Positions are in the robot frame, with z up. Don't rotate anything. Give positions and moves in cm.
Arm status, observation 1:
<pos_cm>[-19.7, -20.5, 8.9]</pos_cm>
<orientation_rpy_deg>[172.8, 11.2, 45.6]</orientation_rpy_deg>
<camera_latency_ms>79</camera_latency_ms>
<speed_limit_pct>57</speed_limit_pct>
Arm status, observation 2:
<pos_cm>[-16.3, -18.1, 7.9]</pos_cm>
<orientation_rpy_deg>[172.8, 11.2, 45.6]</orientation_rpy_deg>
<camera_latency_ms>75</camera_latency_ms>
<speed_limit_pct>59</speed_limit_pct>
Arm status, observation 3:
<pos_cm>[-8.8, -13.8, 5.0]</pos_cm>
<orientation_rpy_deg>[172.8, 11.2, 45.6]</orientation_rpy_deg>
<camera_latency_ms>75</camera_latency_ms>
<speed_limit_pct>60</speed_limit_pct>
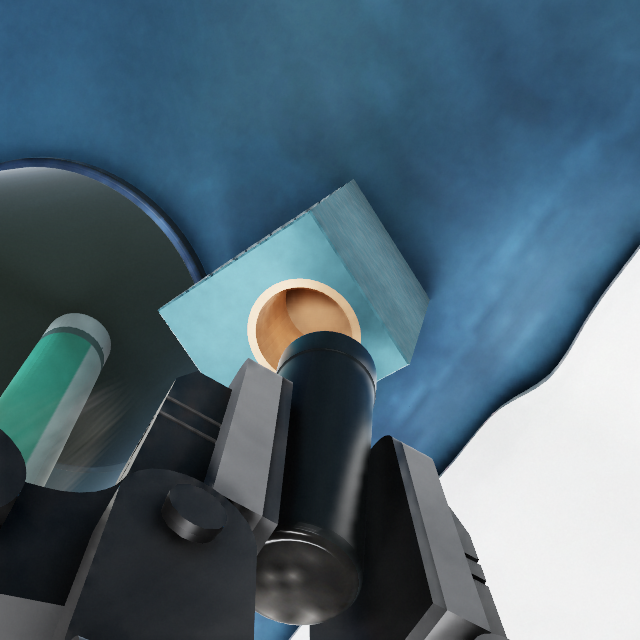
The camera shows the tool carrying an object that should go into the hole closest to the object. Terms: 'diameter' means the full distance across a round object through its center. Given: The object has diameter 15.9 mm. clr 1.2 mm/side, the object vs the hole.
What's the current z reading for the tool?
5.0
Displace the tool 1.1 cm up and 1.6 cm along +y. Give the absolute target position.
[-8.8, -12.2, 6.1]
